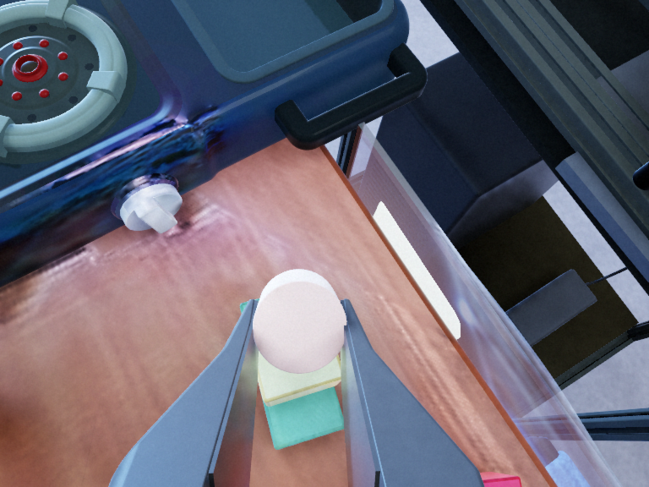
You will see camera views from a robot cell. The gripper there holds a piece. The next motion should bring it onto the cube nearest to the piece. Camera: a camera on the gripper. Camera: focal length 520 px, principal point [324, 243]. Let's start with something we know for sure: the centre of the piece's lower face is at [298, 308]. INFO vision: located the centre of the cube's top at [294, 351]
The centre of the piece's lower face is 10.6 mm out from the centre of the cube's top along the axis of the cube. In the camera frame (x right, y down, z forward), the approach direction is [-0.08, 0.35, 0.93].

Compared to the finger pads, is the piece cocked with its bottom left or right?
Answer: left
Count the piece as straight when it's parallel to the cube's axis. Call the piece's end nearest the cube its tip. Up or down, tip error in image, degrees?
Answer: Up 24°
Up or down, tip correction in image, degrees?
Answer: Down 24°
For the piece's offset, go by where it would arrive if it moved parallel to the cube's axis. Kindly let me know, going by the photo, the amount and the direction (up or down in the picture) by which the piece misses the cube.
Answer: Up, 13.7 mm
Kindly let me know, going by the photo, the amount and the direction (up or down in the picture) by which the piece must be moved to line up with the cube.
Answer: Down, 13.7 mm
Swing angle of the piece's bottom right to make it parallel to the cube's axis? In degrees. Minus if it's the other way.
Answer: 0
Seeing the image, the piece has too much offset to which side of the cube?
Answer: The right
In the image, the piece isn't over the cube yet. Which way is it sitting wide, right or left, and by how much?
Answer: Right, 1.0 mm
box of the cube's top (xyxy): [242, 302, 346, 404]
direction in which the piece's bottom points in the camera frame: [-0.07, -0.07, 1.00]
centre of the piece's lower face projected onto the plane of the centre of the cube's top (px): [297, 315]
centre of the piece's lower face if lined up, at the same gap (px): [294, 347]
